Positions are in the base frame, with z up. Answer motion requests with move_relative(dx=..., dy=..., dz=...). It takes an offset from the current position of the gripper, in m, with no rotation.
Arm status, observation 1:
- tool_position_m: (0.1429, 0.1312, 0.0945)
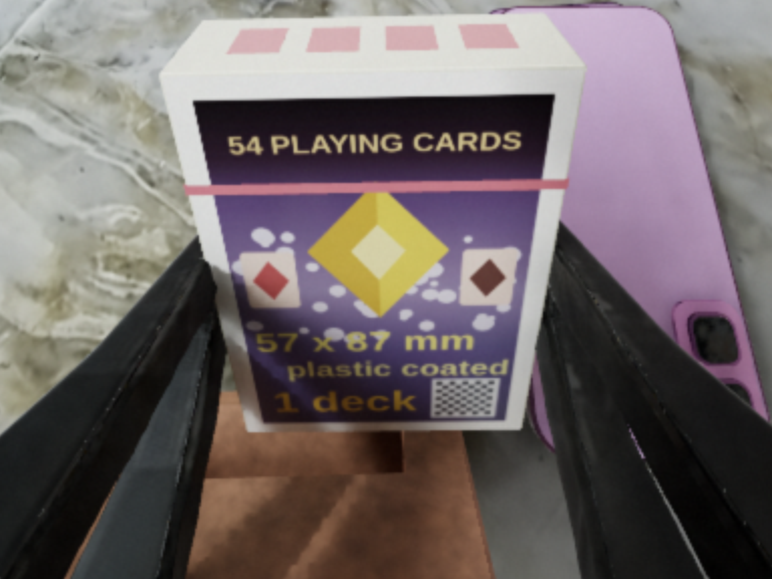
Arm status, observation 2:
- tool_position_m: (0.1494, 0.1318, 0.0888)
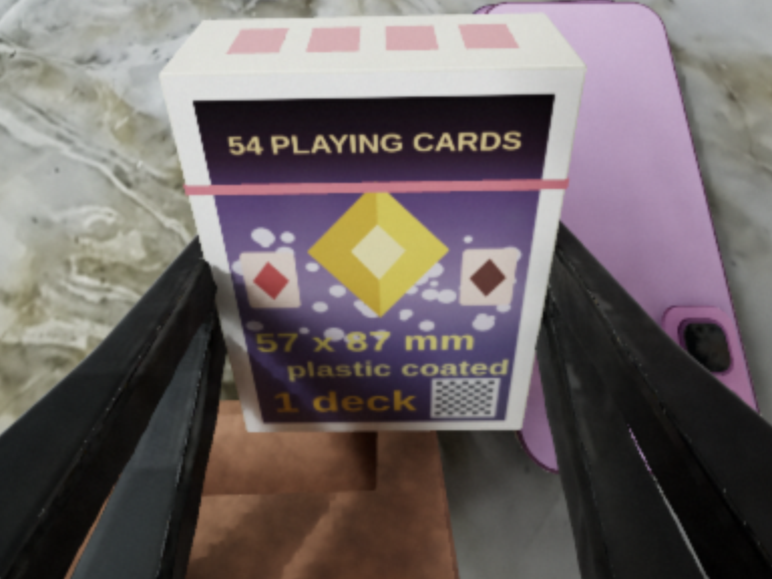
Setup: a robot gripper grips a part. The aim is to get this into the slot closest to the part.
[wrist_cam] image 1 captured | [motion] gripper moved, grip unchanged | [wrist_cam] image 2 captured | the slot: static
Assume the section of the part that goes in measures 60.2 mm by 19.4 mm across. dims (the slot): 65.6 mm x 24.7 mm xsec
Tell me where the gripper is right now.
(0.1494, 0.1318, 0.0888)
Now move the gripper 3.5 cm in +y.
move_relative(dx=0.0000, dy=0.0350, dz=0.0000)
